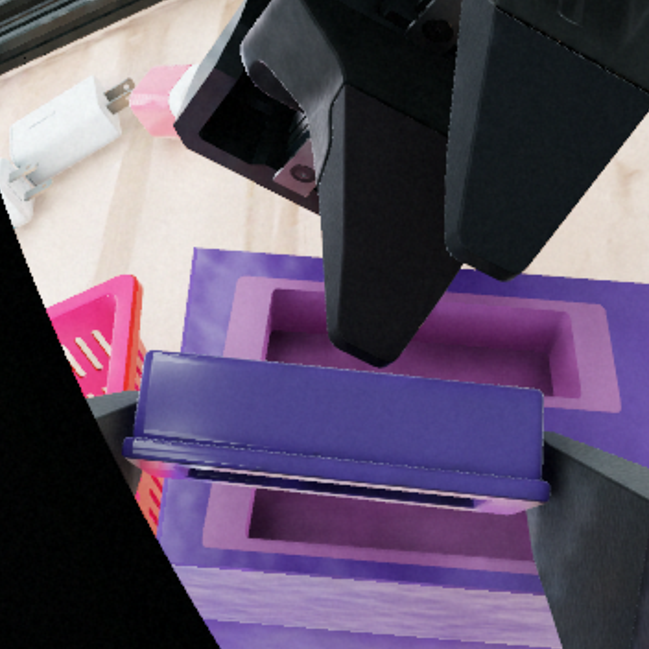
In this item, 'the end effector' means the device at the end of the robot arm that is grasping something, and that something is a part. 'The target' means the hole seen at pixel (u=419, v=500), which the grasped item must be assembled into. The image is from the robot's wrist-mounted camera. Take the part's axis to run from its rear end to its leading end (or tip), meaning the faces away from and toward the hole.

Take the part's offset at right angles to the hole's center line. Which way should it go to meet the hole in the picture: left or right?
Right

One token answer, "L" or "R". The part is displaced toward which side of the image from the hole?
L

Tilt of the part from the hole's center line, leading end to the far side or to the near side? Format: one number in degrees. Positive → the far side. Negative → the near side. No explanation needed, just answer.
+14

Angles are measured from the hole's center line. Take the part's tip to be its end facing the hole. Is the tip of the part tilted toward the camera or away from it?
away

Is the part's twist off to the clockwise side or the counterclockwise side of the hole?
clockwise

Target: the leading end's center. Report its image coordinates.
(333, 447)

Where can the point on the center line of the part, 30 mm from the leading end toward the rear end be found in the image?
(338, 425)

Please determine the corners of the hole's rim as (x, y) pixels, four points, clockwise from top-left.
(253, 438), (586, 465), (593, 566), (244, 537)

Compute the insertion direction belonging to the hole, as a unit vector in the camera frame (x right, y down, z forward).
[-0.04, 0.57, 0.82]

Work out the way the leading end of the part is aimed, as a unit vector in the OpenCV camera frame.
[0.01, 0.36, 0.93]

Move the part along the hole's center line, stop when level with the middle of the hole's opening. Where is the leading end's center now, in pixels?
(324, 494)

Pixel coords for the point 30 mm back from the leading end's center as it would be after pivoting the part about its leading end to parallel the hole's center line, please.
(347, 374)

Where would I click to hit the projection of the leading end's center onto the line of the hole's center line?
(438, 455)
